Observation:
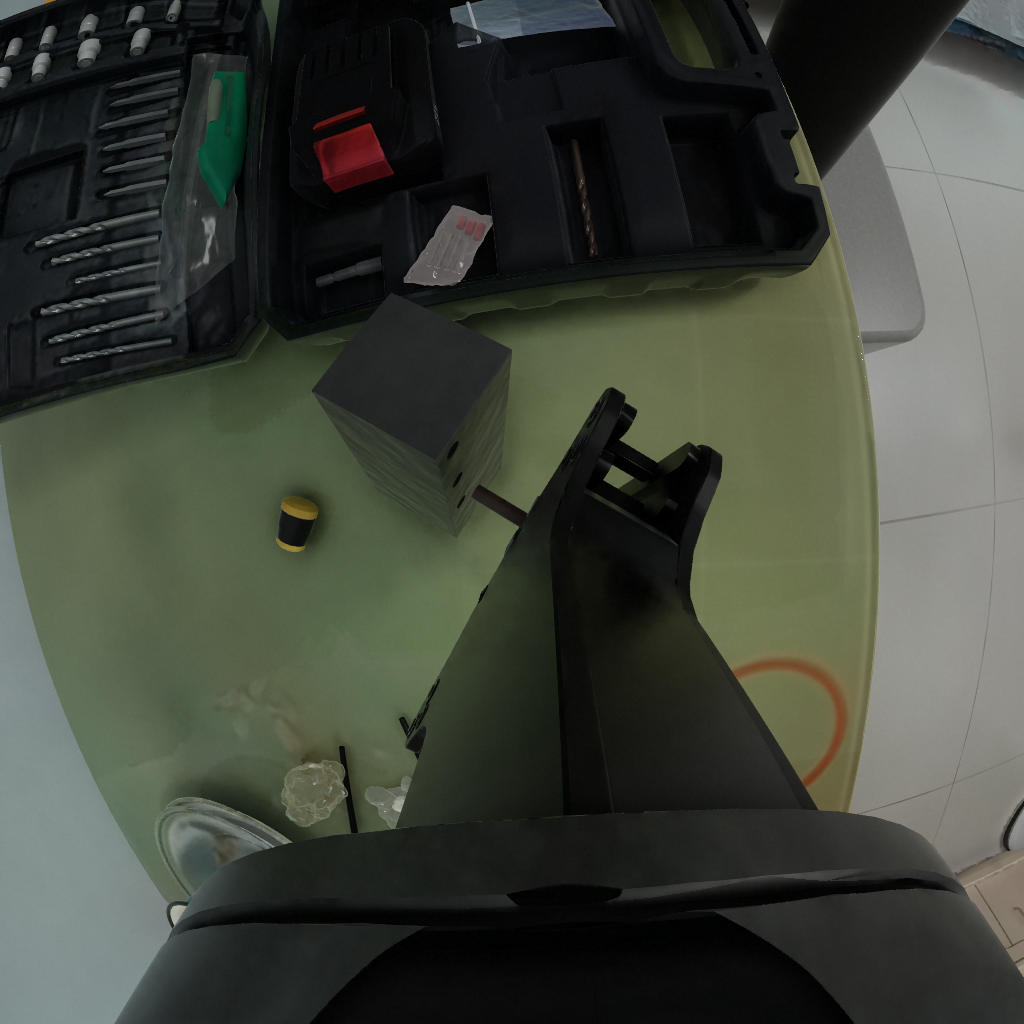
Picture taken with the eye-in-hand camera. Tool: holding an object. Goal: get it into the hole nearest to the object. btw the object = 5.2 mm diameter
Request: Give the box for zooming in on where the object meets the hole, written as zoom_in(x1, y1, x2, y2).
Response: zoom_in(430, 450, 550, 570)
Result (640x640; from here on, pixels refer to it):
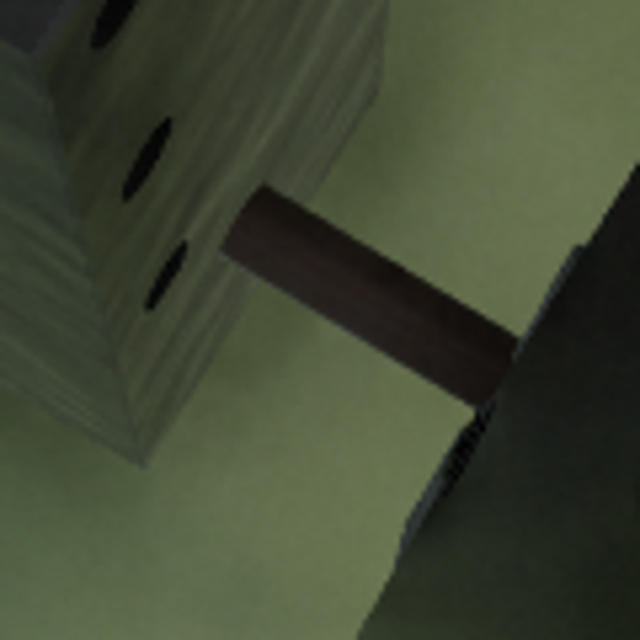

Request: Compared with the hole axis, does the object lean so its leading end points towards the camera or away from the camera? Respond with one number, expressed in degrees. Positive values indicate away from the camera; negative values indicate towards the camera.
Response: -2

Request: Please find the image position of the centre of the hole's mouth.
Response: (147, 159)

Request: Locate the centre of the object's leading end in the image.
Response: (241, 218)

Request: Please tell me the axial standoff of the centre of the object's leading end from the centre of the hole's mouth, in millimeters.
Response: 7 mm

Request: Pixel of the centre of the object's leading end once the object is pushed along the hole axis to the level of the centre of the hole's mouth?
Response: (144, 163)
